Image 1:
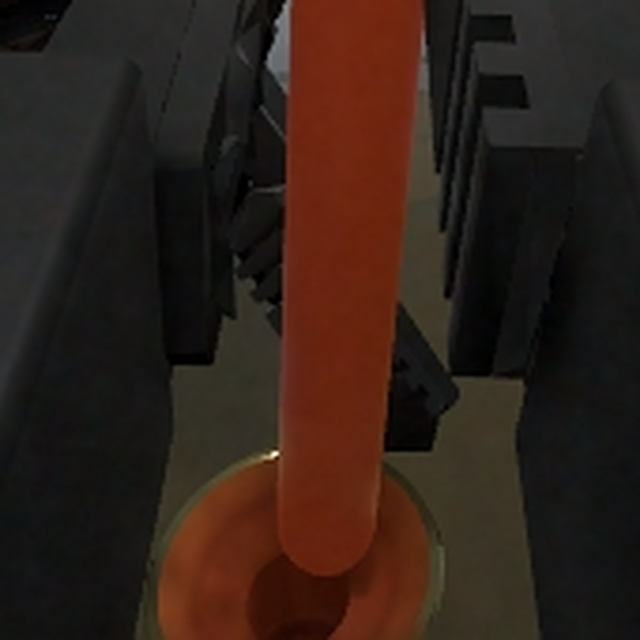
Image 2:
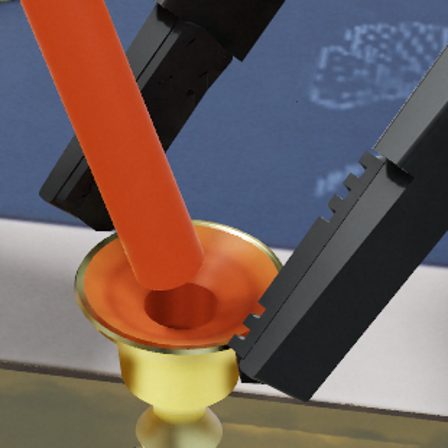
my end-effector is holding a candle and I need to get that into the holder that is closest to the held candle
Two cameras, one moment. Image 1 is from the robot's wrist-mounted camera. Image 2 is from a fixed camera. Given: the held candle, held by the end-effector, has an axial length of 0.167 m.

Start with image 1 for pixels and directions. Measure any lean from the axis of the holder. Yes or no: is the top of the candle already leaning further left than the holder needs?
no
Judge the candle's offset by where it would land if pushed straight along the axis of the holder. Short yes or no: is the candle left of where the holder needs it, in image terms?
No
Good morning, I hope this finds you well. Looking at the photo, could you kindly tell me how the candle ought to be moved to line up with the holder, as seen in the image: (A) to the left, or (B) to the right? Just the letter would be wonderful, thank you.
A
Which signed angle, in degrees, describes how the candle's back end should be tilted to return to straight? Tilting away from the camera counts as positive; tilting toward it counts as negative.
+19°
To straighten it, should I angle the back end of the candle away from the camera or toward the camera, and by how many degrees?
Away from the camera, 19 degrees
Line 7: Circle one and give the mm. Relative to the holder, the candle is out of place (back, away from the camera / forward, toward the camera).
Forward, toward the camera, 1 mm
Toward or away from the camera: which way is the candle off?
Toward the camera
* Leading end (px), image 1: (326, 522)
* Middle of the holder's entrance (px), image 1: (296, 560)
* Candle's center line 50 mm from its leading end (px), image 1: (345, 216)
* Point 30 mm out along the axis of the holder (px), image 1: (283, 325)
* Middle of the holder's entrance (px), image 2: (181, 281)
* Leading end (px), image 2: (171, 269)
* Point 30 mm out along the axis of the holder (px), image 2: (184, 127)
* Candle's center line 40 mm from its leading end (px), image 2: (87, 62)
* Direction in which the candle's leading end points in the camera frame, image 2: [0.36, 0.79, 0.49]
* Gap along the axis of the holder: 0.005 m
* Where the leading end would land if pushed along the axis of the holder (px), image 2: (171, 294)
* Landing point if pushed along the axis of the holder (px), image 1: (328, 560)
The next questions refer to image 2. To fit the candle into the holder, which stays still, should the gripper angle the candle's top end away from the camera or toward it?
Angle the top end 2 degrees toward the camera.
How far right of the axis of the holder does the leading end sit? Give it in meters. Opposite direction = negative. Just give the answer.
-0.002
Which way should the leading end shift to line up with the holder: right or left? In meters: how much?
Right, 0.002 m
